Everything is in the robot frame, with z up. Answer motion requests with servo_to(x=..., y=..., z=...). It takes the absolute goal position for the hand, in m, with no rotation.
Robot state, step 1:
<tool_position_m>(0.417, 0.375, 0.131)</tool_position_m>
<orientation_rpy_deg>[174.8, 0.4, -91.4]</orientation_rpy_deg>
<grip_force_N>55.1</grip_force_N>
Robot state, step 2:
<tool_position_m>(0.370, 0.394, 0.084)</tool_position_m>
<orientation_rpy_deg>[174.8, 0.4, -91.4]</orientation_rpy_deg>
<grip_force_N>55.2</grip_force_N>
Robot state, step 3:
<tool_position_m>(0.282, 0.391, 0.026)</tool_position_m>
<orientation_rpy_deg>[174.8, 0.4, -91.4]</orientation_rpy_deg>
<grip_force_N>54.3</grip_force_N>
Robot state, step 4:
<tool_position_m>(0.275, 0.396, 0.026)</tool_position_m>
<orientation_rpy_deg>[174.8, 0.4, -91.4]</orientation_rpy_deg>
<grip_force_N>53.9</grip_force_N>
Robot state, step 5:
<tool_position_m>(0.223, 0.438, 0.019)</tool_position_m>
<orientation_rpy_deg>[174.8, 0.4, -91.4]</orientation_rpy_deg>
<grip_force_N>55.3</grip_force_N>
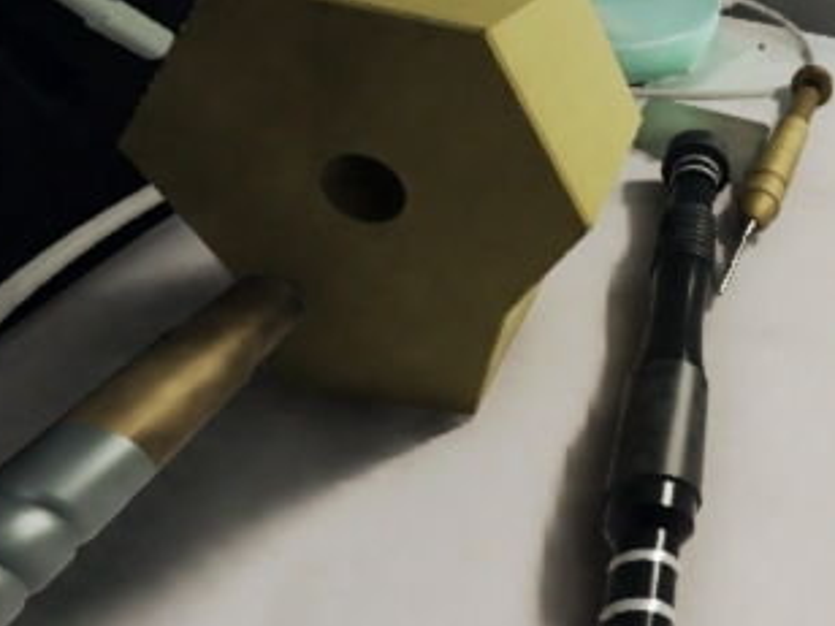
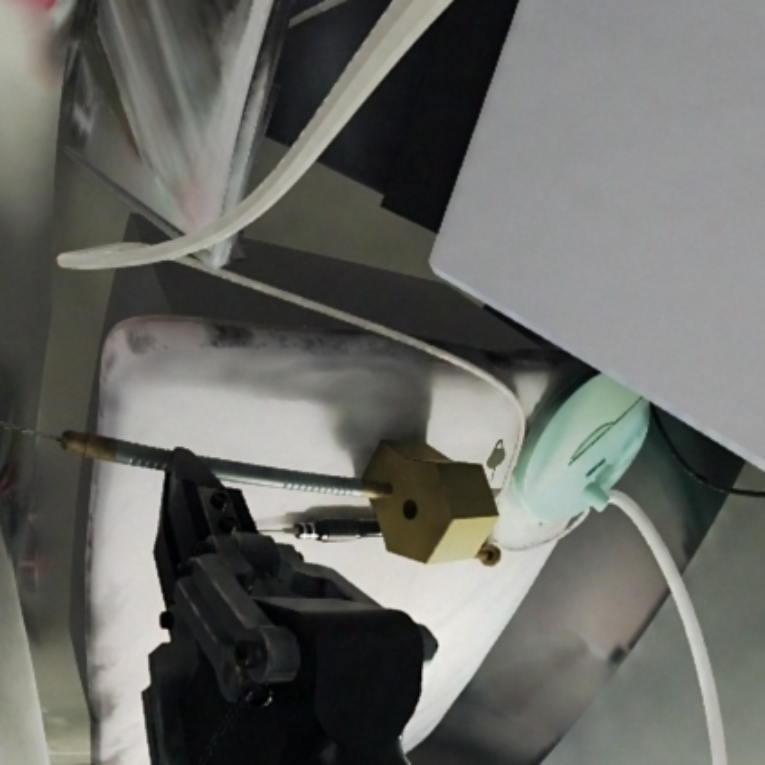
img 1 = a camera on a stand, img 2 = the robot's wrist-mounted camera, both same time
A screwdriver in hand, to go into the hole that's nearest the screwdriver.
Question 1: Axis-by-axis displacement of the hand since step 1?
(-0.194, 0.063, -0.112)
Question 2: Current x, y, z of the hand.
(0.223, 0.438, 0.019)
